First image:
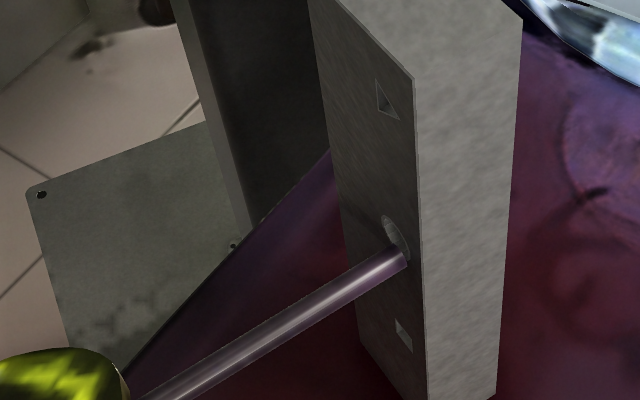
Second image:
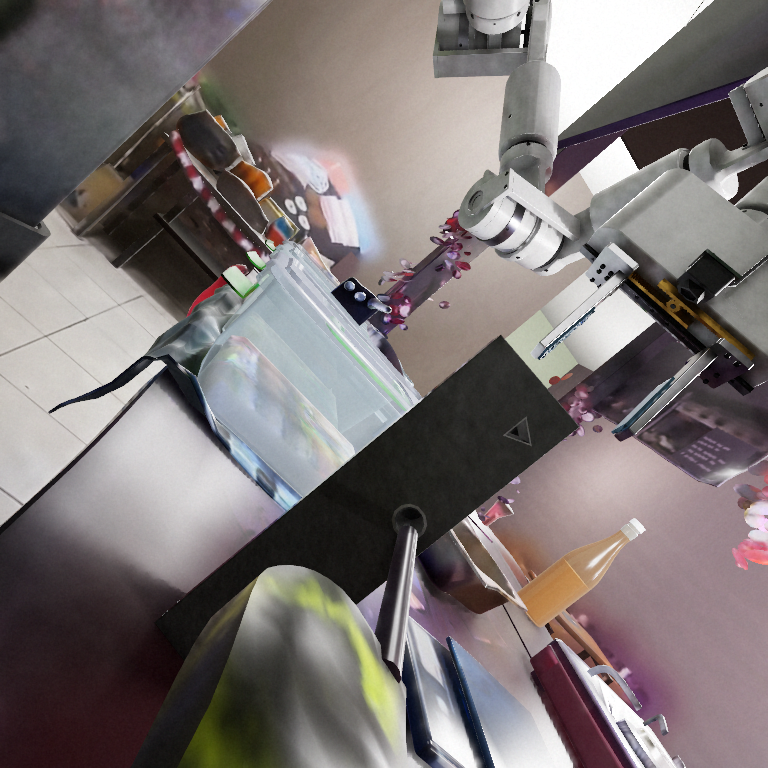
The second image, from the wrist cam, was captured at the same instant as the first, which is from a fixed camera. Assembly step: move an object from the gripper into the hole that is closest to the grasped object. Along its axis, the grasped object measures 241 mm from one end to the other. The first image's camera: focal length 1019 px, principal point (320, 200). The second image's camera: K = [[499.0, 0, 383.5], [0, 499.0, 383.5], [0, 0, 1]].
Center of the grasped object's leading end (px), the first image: (399, 254)
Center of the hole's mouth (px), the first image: (395, 237)
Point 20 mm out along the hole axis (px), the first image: (335, 272)
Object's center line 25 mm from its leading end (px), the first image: (326, 302)
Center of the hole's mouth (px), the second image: (409, 522)
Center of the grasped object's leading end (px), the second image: (407, 534)
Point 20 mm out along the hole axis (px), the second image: (406, 538)
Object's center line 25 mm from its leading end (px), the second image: (404, 560)
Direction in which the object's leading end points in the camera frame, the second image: [0.09, -0.06, 0.99]
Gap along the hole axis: 1 mm
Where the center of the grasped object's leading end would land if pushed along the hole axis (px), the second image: (407, 533)
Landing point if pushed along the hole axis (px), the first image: (402, 252)
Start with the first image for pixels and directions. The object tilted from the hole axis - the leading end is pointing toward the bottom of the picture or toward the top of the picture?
Up
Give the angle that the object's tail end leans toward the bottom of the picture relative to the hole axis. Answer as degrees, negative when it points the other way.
3
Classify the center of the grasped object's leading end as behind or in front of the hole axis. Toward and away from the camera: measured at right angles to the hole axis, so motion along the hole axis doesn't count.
Behind
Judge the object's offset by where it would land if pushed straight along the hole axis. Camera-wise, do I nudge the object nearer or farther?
nearer
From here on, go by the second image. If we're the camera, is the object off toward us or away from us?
away from us
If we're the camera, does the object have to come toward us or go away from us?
toward us
